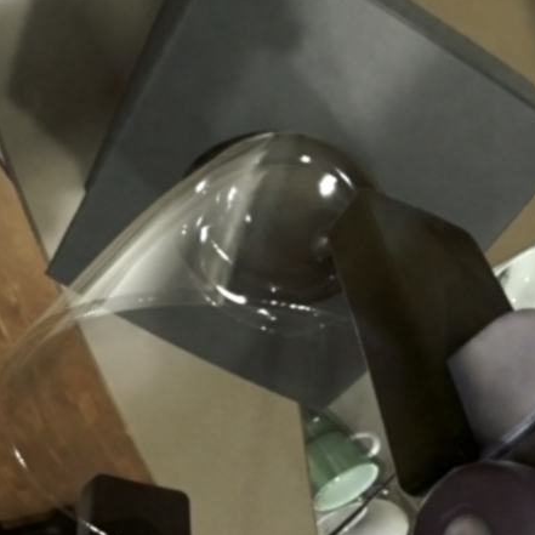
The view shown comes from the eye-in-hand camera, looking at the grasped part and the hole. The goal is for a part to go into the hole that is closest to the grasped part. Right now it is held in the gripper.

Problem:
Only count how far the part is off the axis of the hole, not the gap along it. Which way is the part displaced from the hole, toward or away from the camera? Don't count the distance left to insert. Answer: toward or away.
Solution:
toward

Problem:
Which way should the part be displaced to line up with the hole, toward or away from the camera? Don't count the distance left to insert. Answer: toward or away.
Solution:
away

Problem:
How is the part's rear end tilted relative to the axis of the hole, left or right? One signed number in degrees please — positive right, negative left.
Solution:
-1

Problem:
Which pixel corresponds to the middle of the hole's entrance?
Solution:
(275, 228)

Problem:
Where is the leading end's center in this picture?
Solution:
(287, 213)

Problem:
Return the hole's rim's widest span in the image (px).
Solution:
213 px

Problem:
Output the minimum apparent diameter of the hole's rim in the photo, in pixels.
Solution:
176 px

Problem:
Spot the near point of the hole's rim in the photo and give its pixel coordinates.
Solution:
(286, 131)

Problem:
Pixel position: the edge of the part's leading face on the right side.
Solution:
(380, 223)

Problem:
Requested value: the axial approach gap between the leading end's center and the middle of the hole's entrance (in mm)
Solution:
2.5 mm

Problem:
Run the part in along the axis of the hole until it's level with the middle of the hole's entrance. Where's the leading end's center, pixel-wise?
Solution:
(287, 207)

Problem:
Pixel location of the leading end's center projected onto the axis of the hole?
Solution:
(274, 234)
